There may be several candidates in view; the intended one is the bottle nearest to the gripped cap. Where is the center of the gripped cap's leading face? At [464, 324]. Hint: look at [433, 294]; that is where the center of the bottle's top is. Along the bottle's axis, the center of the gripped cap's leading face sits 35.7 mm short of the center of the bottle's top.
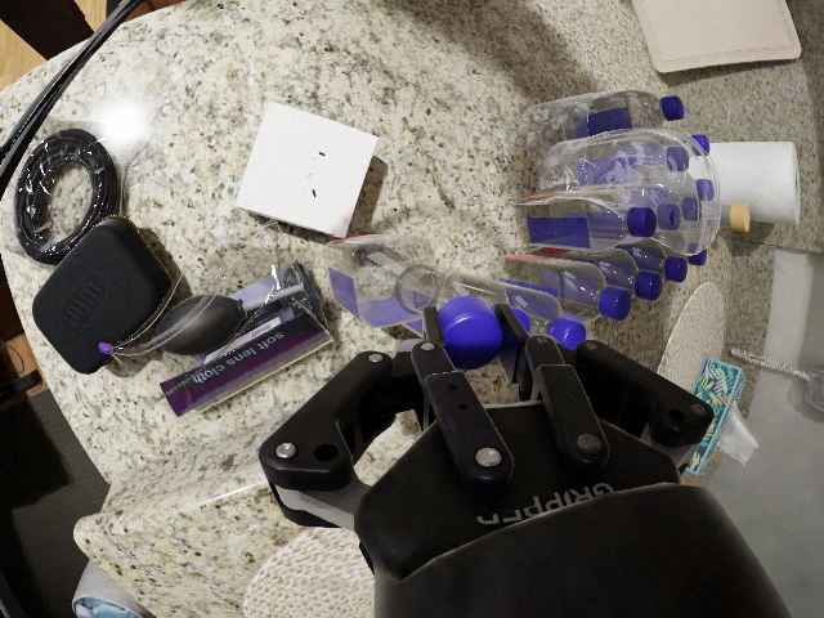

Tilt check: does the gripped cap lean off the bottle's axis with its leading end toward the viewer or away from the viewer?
Away

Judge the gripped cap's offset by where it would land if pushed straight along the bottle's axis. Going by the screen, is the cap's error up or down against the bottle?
The error is down on the screen.

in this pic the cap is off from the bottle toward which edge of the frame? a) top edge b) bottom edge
b

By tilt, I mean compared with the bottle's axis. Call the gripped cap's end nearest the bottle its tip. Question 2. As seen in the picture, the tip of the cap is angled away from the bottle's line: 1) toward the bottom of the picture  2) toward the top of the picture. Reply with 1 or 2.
2

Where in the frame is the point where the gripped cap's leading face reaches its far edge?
[489, 337]

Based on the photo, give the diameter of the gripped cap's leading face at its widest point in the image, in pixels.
63

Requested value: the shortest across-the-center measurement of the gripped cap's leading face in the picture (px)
55

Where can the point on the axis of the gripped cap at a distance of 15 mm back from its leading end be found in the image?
[470, 339]

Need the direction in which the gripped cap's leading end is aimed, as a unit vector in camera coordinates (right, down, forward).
[-0.05, -0.40, 0.92]

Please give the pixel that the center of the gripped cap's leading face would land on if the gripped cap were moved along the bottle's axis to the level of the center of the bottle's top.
[431, 310]

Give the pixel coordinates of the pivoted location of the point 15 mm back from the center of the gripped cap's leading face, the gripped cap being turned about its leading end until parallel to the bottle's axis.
[481, 332]
